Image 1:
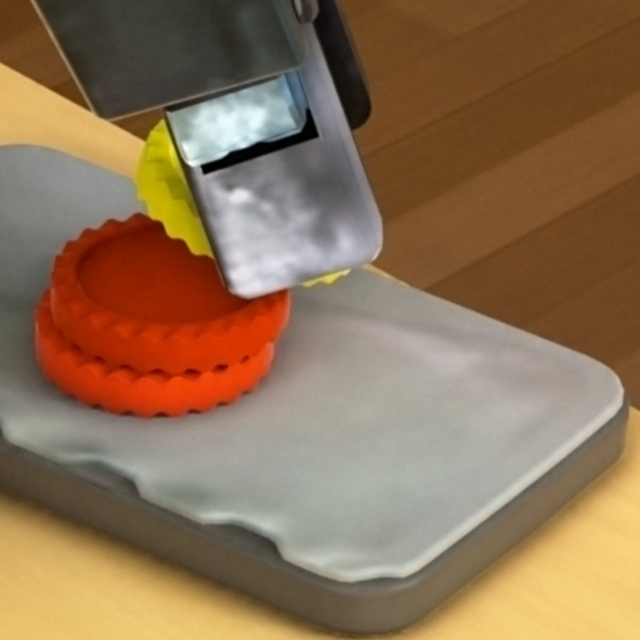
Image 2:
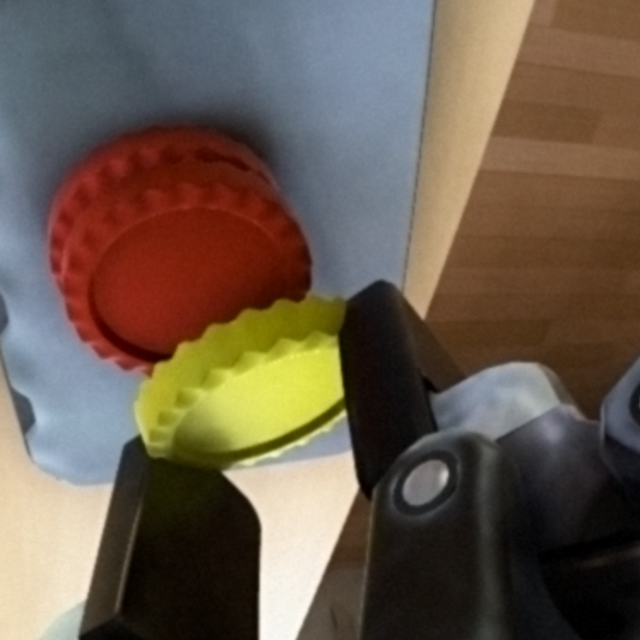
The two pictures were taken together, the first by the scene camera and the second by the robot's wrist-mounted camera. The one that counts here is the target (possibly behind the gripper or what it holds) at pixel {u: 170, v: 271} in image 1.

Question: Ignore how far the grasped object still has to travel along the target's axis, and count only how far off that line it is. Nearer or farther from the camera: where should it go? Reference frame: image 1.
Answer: nearer
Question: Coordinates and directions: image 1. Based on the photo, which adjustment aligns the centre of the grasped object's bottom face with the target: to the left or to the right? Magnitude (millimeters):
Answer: left, 9.8 mm
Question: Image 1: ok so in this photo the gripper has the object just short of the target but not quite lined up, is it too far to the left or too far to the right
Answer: too far to the right
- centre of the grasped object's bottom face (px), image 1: (245, 214)
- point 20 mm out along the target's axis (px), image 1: (172, 141)
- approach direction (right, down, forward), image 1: [-0.04, 0.85, 0.52]
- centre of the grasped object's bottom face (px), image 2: (254, 371)
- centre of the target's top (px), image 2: (190, 292)
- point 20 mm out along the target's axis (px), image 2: (213, 409)
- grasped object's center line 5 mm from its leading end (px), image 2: (269, 404)
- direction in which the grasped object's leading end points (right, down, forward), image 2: [-0.36, -0.79, 0.50]
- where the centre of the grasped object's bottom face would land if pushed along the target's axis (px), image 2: (243, 327)
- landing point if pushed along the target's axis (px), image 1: (244, 267)
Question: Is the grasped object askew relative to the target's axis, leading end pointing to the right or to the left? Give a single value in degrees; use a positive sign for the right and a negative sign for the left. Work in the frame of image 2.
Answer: -8.8
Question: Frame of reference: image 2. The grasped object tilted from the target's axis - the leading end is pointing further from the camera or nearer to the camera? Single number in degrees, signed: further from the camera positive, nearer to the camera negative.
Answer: -17.3
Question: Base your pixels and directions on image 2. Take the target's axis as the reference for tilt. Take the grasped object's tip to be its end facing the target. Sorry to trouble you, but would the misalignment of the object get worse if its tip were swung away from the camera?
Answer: No
